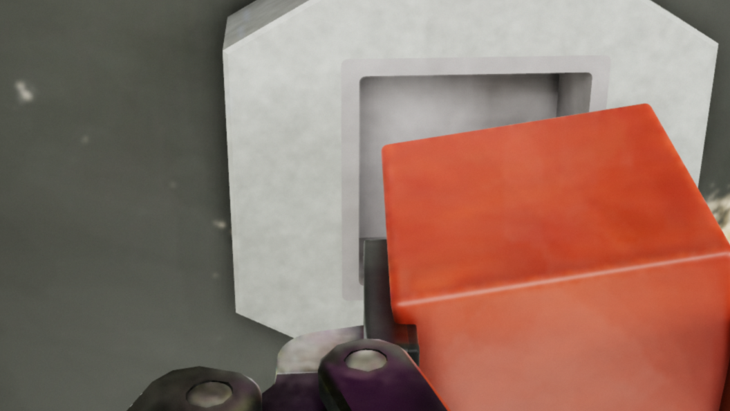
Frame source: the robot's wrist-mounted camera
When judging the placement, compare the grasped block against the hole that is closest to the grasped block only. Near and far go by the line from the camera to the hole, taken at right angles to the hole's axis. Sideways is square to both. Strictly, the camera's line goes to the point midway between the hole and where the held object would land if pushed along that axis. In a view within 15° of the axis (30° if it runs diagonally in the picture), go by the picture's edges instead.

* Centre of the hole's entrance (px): (472, 182)
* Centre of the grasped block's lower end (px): (526, 230)
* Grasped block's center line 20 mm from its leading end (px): (545, 298)
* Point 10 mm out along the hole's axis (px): (481, 201)
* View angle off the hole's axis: 26 degrees
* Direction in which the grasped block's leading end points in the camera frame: [-0.06, -0.51, 0.86]
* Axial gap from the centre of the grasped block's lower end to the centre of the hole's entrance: 33.1 mm
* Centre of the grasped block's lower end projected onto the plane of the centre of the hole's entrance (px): (489, 163)
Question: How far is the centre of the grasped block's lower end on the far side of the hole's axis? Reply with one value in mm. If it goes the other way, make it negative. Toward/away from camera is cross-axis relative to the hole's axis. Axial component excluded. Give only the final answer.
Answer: -2.2
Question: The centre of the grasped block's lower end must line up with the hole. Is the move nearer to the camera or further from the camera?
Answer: Further
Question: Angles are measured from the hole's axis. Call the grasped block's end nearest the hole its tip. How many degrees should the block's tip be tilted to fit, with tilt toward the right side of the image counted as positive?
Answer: -7°
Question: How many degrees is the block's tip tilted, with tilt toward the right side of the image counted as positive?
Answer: 7°
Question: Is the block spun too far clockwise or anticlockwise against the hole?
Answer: anticlockwise
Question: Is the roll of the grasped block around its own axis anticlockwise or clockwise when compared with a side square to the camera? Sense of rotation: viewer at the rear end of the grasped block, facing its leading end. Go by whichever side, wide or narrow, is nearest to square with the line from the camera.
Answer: Clockwise
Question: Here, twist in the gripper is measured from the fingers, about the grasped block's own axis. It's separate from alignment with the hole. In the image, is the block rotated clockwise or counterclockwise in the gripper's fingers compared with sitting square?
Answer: counterclockwise
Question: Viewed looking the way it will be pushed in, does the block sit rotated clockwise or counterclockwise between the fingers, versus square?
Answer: counterclockwise
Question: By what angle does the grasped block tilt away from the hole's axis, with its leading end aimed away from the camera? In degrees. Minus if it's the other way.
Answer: -6
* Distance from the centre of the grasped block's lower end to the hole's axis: 5.6 mm
